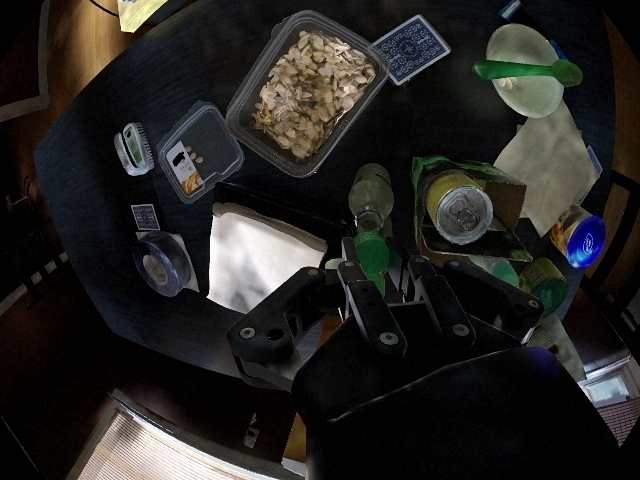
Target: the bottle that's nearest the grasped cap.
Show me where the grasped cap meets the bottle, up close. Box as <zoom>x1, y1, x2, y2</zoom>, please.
<zoom>320, 180, 420, 280</zoom>
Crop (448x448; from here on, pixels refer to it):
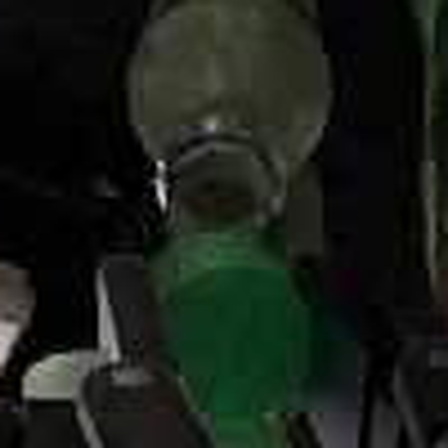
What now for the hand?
Tilt the grasped cap's tail end 13 degrees left and 11 degrees away from the camera, pivoting on its leading end. Then guide it straight on.
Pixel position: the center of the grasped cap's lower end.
[209, 308]
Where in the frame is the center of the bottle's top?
[217, 220]
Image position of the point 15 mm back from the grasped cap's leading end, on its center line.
[227, 343]
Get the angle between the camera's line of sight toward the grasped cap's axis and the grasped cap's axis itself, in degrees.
23 degrees
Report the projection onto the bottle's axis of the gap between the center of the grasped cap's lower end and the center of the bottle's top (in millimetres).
30.9 mm
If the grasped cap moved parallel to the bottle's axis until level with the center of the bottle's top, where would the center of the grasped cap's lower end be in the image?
[218, 222]
